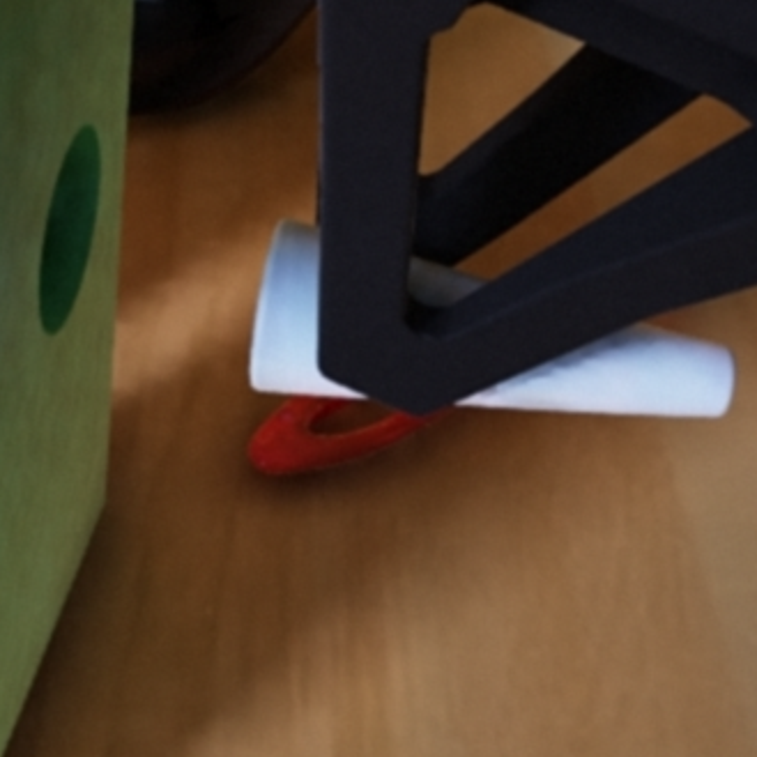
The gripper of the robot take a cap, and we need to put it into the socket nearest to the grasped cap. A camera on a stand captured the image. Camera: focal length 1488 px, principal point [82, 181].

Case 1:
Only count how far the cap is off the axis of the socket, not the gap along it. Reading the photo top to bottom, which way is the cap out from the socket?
Toward the bottom
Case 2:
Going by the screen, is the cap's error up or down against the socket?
The error is down on the screen.
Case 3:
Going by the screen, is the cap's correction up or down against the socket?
The correction is up on the screen.
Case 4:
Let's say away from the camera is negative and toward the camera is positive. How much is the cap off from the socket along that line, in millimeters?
-3 mm
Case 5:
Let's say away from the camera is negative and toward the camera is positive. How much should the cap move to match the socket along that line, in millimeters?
+3 mm
